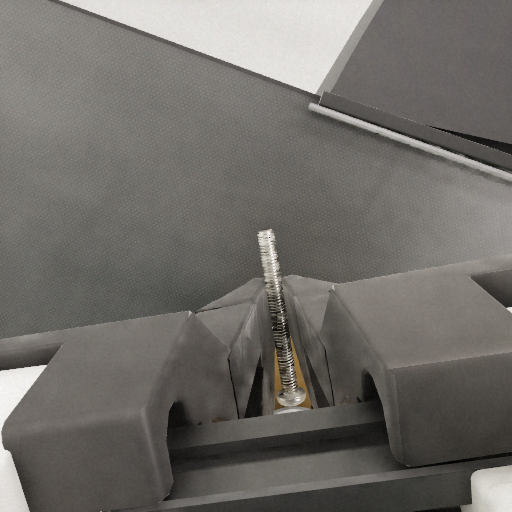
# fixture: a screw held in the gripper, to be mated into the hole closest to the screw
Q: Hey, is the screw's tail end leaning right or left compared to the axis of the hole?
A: Left
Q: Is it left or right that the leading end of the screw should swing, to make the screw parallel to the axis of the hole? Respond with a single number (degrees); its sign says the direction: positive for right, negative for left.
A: -4
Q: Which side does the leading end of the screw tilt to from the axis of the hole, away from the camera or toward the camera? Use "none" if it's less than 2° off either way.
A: Toward
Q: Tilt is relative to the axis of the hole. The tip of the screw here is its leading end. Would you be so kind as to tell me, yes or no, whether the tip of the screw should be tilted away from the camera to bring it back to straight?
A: Yes
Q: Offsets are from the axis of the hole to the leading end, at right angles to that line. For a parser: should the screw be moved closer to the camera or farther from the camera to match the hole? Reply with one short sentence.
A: It should be moved closer to the camera.
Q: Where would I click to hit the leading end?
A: (292, 402)
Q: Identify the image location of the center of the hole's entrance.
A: (292, 422)
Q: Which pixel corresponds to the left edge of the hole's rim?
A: (267, 423)
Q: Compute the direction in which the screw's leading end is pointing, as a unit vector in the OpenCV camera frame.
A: [0.16, 0.98, 0.15]
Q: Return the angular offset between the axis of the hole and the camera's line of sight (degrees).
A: 58°
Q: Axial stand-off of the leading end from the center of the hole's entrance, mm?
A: 1.8 mm
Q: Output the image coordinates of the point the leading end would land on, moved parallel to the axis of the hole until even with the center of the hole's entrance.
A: (292, 409)
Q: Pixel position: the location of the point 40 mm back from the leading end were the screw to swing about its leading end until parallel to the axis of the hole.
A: (280, 241)
